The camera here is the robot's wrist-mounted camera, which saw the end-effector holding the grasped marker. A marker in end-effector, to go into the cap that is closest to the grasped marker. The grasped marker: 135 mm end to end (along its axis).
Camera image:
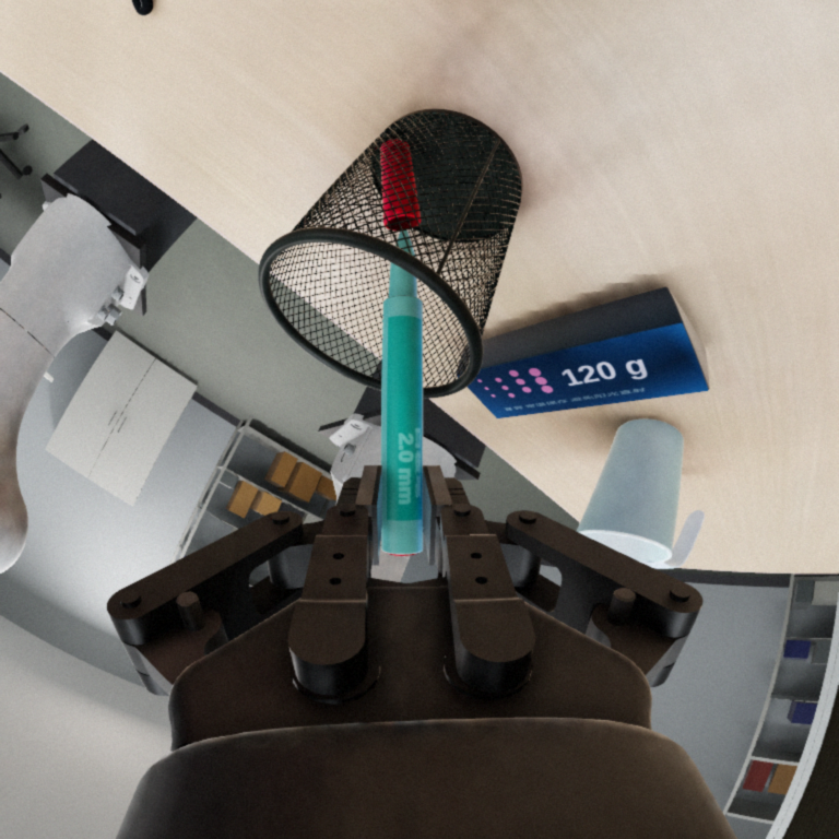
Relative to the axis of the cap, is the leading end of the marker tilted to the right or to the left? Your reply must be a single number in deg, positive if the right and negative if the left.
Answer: 6
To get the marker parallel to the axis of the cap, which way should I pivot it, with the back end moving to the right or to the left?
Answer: Right
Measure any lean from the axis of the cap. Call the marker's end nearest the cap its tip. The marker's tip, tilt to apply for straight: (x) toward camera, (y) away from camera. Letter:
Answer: x
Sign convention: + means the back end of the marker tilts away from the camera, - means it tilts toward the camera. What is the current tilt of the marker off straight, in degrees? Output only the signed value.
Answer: -7
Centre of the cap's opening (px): (402, 223)
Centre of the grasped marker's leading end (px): (404, 230)
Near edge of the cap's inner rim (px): (401, 216)
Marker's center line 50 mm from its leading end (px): (402, 336)
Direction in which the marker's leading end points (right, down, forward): [0.00, -0.99, 0.10]
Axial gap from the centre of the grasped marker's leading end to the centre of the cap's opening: 3.3 mm
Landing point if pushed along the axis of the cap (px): (403, 223)
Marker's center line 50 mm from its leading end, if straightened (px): (415, 339)
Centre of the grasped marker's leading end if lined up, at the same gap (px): (403, 230)
